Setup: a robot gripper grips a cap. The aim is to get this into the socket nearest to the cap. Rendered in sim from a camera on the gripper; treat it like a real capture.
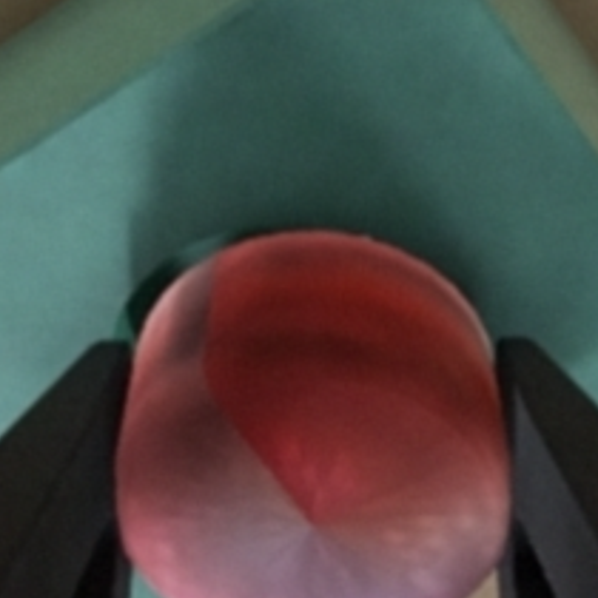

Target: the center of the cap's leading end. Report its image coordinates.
(315, 385)
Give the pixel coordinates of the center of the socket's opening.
(296, 376)
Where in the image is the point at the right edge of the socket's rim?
(487, 380)
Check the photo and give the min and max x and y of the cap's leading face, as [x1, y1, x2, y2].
[134, 232, 493, 519]
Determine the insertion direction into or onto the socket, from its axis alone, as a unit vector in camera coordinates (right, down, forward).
[0.01, -0.52, 0.85]
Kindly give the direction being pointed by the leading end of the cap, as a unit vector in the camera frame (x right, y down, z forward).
[0.00, -0.47, 0.88]
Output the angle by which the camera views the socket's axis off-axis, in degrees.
42.5
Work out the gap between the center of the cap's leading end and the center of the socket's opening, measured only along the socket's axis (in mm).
1.3
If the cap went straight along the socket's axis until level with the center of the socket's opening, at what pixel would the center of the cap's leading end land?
(315, 375)
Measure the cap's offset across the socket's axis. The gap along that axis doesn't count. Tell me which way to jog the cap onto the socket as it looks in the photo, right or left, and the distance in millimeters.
Left, 1.7 millimeters
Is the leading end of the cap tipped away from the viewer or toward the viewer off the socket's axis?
Away
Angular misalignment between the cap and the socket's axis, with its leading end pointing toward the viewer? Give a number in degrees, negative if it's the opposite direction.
-3.8
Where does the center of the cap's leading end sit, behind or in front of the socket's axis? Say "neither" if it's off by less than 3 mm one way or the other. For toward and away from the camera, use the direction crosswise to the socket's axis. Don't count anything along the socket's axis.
neither
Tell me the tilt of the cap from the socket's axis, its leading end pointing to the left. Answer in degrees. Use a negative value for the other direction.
0.5
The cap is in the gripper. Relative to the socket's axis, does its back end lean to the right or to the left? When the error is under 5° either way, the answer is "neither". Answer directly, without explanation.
neither
